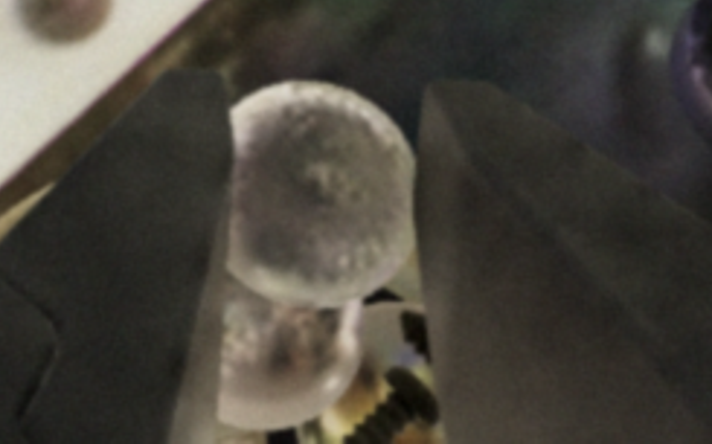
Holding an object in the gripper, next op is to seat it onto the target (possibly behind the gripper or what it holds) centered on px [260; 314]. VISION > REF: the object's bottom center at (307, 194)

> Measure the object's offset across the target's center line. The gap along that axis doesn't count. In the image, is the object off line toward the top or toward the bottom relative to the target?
Toward the top
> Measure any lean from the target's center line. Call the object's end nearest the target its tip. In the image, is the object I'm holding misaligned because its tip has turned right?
No
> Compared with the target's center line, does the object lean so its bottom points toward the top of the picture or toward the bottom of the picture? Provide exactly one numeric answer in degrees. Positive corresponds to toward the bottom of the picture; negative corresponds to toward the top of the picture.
-4
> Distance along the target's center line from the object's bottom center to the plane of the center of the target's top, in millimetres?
Unclear from nearly end-on: about 3 to 16 mm. A look from the side would settle it.
